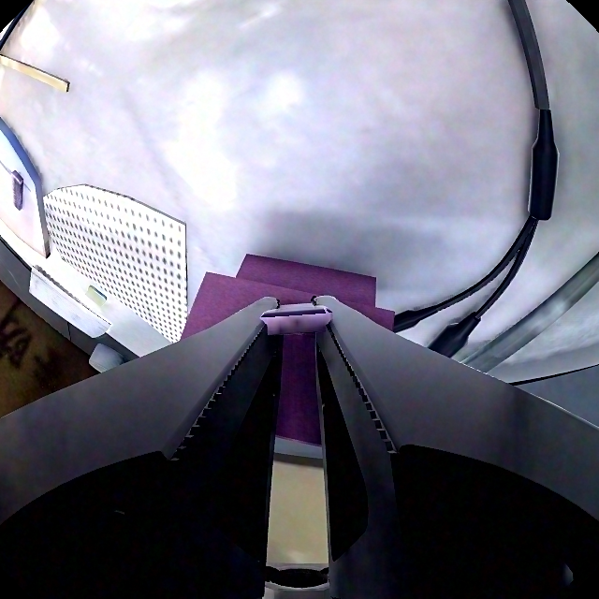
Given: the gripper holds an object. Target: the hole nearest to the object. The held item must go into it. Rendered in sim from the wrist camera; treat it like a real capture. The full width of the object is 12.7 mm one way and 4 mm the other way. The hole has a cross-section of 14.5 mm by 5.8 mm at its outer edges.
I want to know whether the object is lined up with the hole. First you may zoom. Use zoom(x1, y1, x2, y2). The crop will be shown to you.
zoom(150, 170, 370, 390)
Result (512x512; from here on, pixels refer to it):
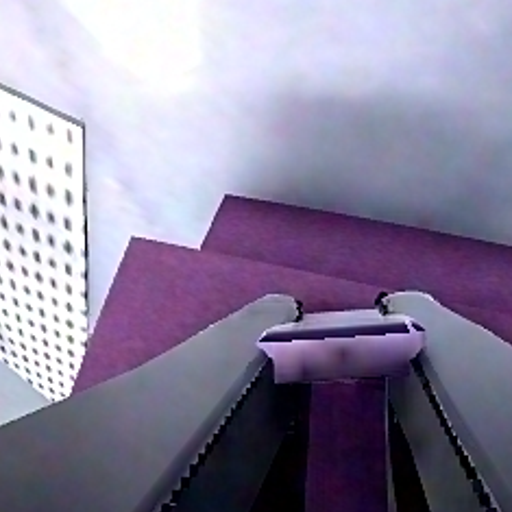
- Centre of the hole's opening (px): (348, 362)
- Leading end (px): (348, 326)
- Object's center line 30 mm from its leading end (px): (343, 344)
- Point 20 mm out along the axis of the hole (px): (349, 299)
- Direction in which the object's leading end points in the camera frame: [0.01, -0.01, 1.00]
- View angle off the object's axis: 3°
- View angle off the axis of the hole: 19°
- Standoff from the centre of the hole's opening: 3.8 mm
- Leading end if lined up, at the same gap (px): (348, 352)
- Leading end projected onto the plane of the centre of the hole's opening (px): (347, 336)

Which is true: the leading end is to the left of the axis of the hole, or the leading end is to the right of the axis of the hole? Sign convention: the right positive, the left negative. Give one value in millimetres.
-0.1

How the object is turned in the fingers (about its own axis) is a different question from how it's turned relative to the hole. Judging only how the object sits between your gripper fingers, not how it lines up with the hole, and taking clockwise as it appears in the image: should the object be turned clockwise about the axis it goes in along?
Yes

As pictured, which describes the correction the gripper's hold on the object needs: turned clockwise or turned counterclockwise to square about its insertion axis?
It needs to be turned clockwise.

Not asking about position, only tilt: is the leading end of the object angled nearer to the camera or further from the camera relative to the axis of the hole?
Further

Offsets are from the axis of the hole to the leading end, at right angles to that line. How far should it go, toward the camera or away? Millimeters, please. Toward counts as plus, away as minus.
+3.7 mm

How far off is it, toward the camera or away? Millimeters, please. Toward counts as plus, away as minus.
-3.7 mm

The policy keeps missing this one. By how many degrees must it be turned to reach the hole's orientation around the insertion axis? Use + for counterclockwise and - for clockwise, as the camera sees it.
-17°
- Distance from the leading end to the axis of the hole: 3.7 mm
